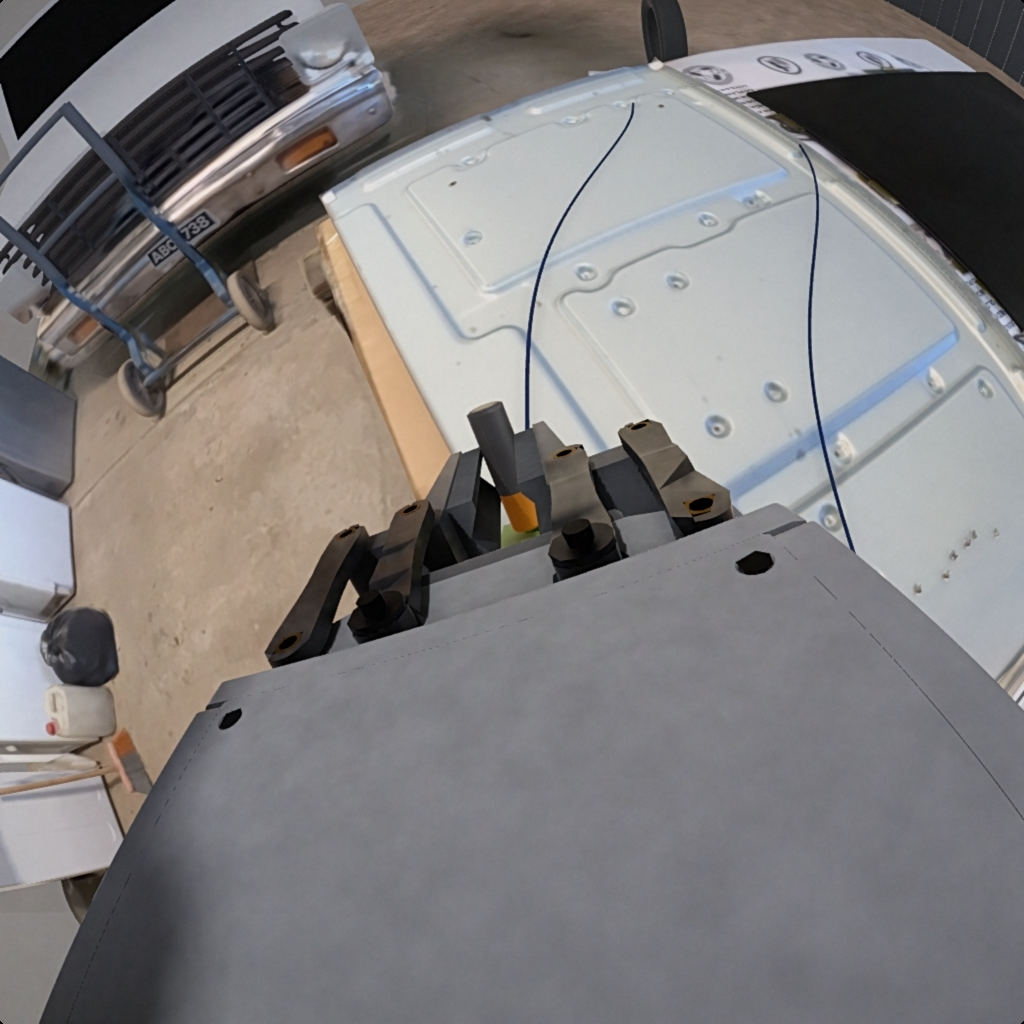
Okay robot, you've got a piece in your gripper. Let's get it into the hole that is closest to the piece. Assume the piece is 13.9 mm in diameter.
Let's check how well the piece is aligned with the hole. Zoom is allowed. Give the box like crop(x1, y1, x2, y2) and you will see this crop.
crop(430, 370, 640, 580)
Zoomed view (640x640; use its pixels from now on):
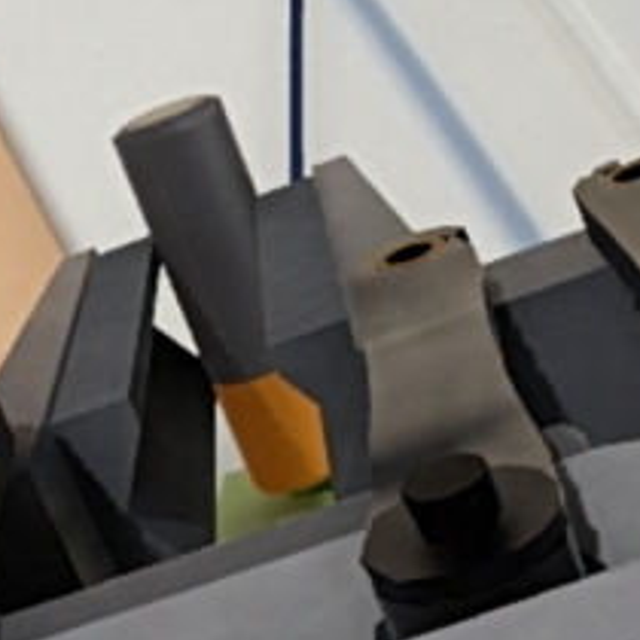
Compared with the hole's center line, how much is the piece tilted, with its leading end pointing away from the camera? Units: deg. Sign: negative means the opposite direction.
10
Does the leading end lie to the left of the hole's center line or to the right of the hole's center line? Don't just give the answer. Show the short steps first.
Leading end at (308, 477), hole at (342, 470)
Gap along the axis ≈ 1.1 mm
Pushed straight in, it lands at (310, 485)
Its miss has a component of 35.2 px to the left
Scale that way ≈ 7.77 px/mm
Offset = 35.2 / 7.77 = 4.5 mm
Answer: Left
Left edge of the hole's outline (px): (281, 491)
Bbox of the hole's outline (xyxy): [281, 445, 404, 496]
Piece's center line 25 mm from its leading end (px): (239, 303)
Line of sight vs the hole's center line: 76 degrees
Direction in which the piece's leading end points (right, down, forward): [0.35, 0.87, 0.36]
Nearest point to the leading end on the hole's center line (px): (340, 462)
